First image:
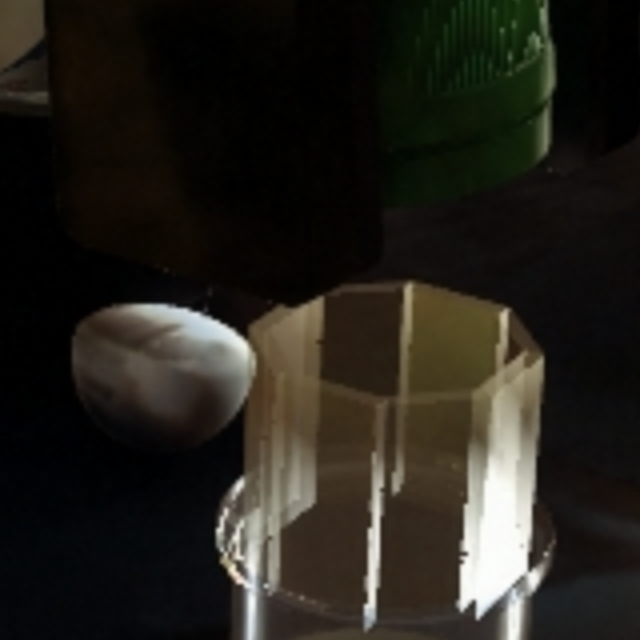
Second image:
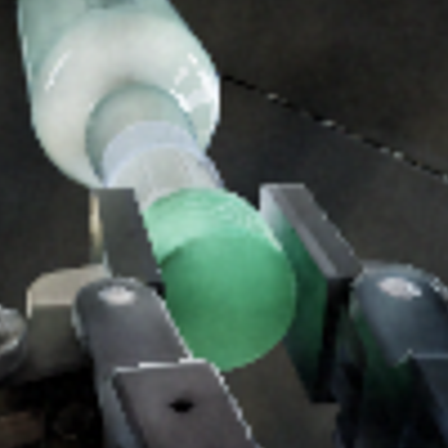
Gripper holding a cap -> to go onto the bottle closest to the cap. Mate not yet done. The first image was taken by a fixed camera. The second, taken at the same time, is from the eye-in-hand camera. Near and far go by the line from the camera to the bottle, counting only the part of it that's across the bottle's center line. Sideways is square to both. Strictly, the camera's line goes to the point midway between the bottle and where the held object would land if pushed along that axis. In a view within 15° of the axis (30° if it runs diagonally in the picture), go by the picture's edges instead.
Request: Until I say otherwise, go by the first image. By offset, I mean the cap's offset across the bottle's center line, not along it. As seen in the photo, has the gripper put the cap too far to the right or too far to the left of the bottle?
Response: It has put it too far to the left.
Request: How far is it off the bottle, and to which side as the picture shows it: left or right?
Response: 2 mm to the left
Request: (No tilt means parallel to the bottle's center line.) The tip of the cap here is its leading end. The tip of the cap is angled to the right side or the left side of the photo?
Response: It is angled to the right side.
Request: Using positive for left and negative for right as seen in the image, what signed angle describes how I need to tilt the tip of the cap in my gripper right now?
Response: 7°
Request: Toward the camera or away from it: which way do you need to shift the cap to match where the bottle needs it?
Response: Toward
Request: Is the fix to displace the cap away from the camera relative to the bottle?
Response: No
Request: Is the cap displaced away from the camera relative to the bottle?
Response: Yes
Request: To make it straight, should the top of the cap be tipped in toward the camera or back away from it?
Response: It should be tipped 3 degrees in toward the camera.
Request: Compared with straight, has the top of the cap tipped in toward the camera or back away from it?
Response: It has tipped 3 degrees back away from the camera.
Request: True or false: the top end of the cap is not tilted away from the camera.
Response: False
